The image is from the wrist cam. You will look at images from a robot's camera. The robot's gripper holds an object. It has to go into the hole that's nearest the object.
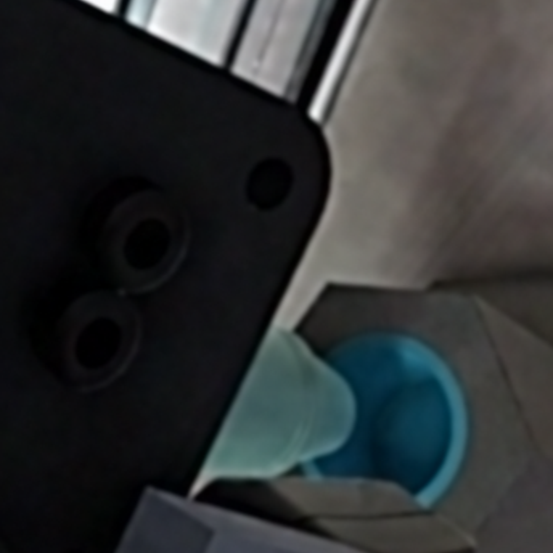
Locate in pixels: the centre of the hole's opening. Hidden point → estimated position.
x=376, y=424
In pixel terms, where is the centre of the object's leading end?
x=320, y=410
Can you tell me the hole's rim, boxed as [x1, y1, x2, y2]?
[306, 346, 452, 506]
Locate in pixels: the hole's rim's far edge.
x=311, y=396
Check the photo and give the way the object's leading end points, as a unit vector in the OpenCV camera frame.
[0.62, 0.30, 0.73]
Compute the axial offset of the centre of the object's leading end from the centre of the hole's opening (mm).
1
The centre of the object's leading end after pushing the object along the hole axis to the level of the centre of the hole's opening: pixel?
x=322, y=411
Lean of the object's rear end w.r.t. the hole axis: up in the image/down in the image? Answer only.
down
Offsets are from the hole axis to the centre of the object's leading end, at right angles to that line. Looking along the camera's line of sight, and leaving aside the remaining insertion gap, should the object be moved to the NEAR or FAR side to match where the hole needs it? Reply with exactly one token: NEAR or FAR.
NEAR
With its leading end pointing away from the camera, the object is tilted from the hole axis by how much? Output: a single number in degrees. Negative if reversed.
2
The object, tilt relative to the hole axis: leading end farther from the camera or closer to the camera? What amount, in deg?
2° farther
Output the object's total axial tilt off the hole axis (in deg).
6
